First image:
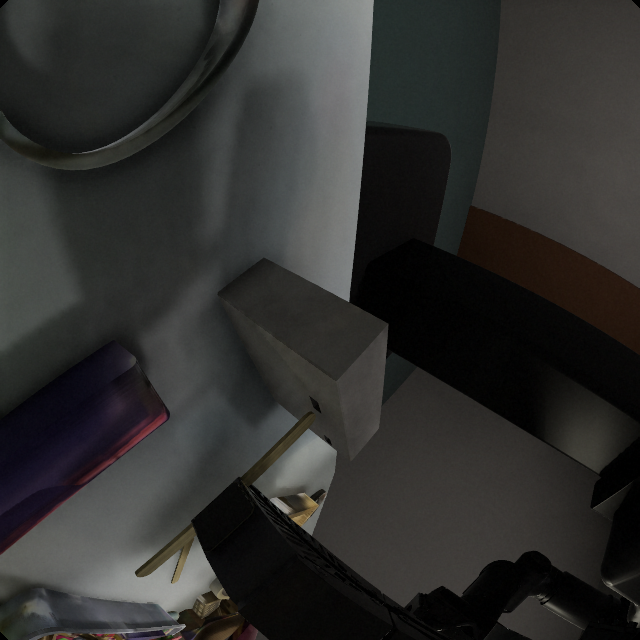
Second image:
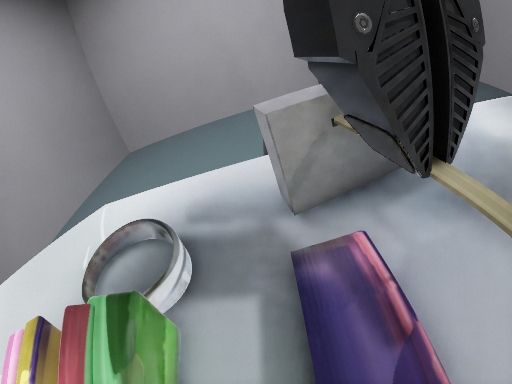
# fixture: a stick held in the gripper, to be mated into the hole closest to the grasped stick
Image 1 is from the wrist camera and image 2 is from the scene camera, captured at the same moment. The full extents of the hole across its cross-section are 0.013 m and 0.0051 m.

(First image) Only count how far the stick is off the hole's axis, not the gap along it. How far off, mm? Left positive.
-2 mm

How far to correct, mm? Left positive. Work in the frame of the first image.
2 mm

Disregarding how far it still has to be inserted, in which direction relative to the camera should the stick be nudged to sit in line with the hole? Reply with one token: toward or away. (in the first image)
away

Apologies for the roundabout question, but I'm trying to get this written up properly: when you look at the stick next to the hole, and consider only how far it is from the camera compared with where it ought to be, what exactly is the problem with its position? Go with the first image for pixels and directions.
It's too close to the camera

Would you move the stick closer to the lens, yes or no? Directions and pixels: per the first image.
No
